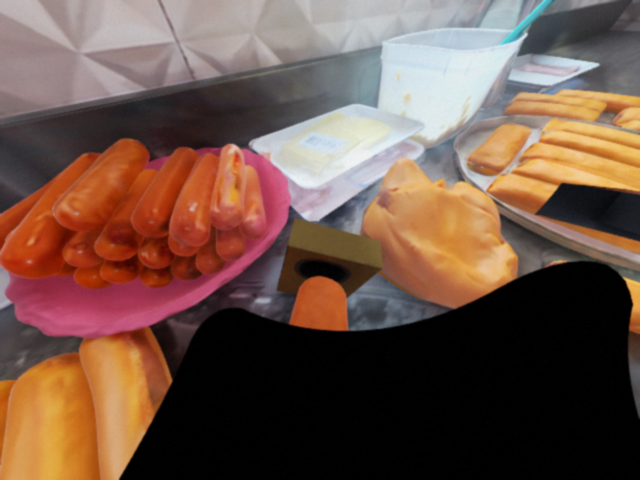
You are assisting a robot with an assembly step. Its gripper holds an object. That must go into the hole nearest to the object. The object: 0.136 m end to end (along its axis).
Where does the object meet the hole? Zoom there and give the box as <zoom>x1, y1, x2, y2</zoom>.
<zoom>270, 200, 390, 320</zoom>
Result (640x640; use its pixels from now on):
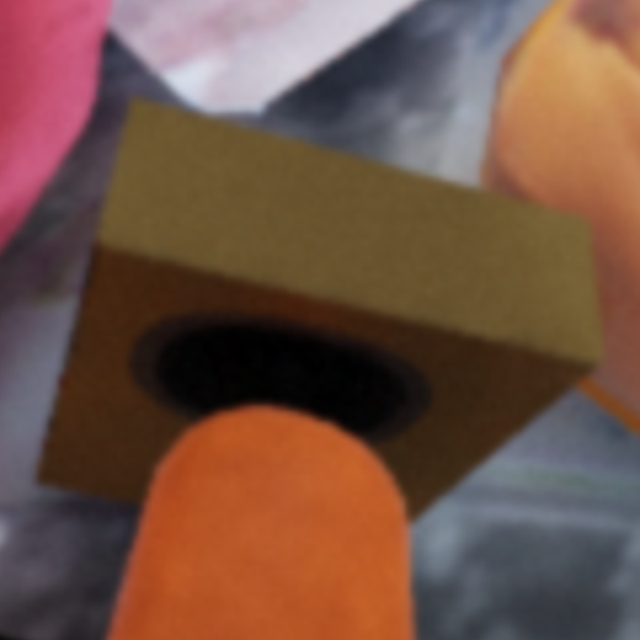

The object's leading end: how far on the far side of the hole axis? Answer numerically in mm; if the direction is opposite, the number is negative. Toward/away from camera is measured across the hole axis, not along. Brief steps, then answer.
Leading end at (280, 421), hole at (278, 386)
Gap along the axis ≈ 7.6 mm
Pushed straight in, it lands at (287, 356)
Its miss has a component of 31.2 px closer to the camera
Scale that way ≈ 4.43 px/mm
Offset = 31.2 / 4.43 = 7.0 mm
=> -7.0

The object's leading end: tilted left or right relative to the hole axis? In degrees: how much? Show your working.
Leading end at (280, 421)
10 mm back along its center line: (272, 516)
If it were straight, that would be at (271, 516)
The difference has a component of 1.2 px right
At about 10.43 px/mm, that's 1.2 / 10.43 = 0.1 mm
Its tail end leans asin(0.1 / 10) = 1° that way, so its leading end points left
=> Left, 1 deg
